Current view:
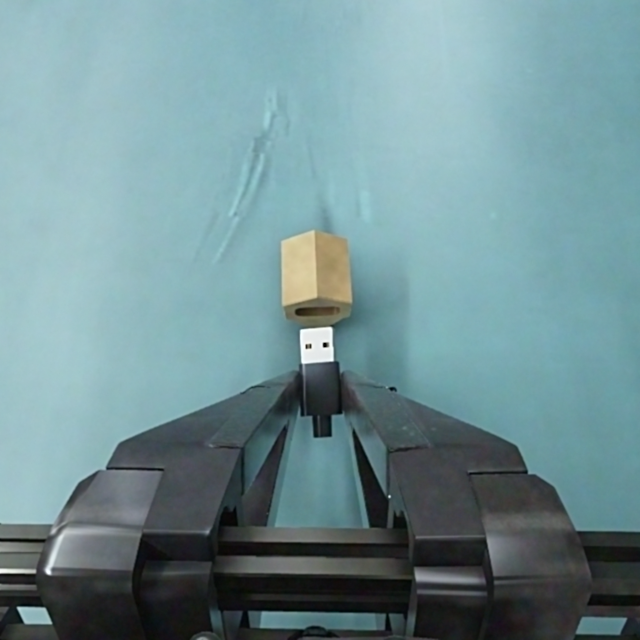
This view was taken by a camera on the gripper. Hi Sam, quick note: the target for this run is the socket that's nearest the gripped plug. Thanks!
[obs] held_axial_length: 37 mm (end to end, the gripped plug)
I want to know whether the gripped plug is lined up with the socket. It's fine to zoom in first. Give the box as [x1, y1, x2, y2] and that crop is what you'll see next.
[200, 200, 450, 450]
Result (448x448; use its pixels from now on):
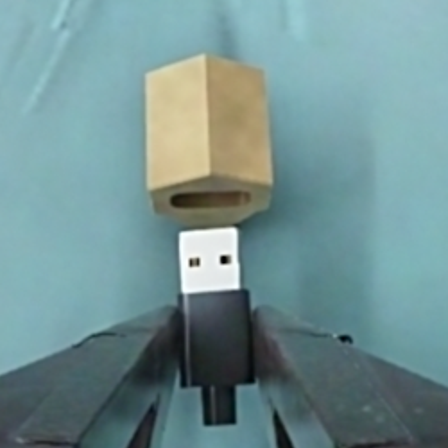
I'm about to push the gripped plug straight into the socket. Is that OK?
Not yet. Swing the gripped plug's tail end 5 deg towards the camera, pivoting on its leading end. Shift the gripped plug 8 mm away from the camera. Then guide it straight in.
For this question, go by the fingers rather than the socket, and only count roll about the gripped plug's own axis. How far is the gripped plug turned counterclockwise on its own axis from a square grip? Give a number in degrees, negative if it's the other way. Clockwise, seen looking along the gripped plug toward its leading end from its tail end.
+9
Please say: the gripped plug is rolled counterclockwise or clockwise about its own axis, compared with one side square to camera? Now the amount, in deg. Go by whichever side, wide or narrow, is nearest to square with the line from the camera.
Counterclockwise, 10 deg
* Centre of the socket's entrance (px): (210, 200)
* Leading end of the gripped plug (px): (210, 233)
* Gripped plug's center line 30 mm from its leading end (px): (218, 387)
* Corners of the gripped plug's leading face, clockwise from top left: (178, 233), (238, 227), (242, 232), (183, 237)
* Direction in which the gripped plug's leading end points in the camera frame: [-0.05, -0.97, 0.24]
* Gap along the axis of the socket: 10 mm
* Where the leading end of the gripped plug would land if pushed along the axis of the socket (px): (208, 186)
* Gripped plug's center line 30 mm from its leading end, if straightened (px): (216, 386)
